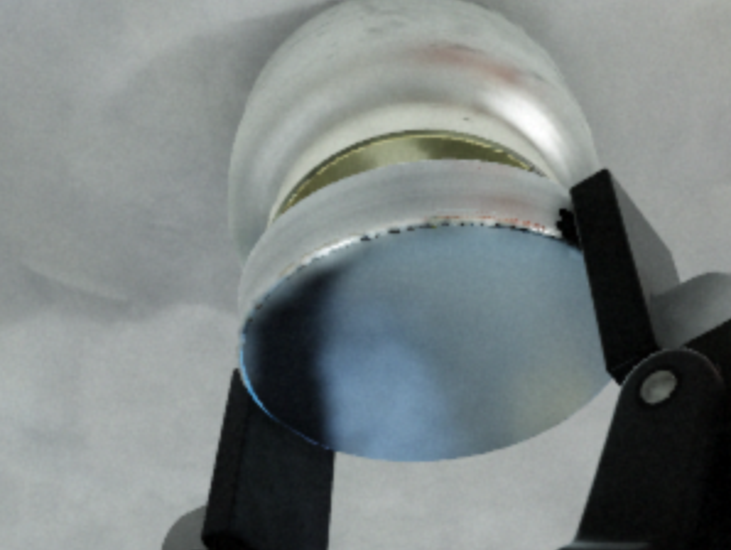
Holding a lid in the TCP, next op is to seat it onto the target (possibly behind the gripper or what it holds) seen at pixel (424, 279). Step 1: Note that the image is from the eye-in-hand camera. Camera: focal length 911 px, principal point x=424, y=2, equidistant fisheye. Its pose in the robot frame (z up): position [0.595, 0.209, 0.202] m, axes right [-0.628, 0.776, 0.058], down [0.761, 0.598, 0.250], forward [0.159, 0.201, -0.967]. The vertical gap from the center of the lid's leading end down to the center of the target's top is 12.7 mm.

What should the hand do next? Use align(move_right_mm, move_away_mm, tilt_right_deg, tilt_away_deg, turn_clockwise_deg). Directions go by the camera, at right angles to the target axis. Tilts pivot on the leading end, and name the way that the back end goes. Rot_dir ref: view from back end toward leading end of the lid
align(-0.7, 3.3, -1, -16, 0)

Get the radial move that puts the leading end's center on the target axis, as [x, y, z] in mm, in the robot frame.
[2.9, 1.8, 0.0]

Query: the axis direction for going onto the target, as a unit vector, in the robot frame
[0.00, 0.00, -1.00]

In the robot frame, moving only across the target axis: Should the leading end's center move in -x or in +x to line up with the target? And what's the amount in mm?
3 mm +x

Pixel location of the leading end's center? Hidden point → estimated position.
x=430, y=302

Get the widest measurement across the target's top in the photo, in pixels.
321

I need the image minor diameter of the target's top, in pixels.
272

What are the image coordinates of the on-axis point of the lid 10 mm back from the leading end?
x=437, y=348

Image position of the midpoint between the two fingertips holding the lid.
x=444, y=307

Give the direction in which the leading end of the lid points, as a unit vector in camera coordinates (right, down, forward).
[-0.09, -0.50, 0.86]

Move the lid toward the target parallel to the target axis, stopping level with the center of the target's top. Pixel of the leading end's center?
x=426, y=263

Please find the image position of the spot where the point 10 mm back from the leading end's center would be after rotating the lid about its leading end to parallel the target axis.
x=435, y=336
